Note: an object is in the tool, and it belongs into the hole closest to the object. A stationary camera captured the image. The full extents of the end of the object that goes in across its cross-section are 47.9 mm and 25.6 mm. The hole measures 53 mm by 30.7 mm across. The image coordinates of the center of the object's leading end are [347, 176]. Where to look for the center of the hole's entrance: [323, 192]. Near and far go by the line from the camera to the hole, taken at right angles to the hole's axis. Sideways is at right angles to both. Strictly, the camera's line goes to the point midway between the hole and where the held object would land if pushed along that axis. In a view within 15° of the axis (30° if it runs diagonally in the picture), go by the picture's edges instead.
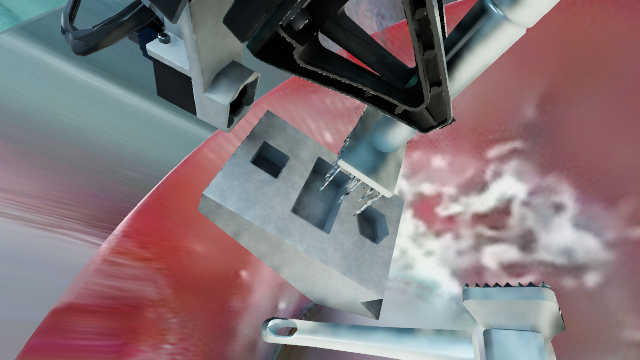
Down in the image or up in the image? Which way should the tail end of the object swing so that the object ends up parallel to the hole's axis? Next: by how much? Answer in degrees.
down, 4 degrees

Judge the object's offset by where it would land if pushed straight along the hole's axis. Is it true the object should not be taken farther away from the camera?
No

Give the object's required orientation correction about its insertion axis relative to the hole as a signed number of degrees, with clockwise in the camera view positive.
-3°

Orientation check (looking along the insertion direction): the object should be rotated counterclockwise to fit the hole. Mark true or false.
True

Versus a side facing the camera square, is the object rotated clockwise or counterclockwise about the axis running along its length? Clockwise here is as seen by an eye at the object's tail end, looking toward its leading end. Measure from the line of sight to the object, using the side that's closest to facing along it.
counterclockwise

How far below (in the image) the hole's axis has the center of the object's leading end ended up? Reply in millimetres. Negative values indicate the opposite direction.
2.6

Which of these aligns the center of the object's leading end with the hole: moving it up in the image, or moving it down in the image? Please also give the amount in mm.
up, 2.6 mm

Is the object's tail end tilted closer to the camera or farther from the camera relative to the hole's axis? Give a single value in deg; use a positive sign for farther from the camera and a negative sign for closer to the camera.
3

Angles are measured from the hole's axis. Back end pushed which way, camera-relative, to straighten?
Toward the camera.
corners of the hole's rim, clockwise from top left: [318, 156], [351, 177], [329, 235], [290, 211]
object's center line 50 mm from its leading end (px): [400, 122]
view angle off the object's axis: 46 degrees
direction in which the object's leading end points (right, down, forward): [-0.42, 0.51, 0.75]
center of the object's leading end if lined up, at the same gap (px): [348, 170]
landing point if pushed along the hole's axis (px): [322, 198]
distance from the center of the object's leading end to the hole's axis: 4.9 mm
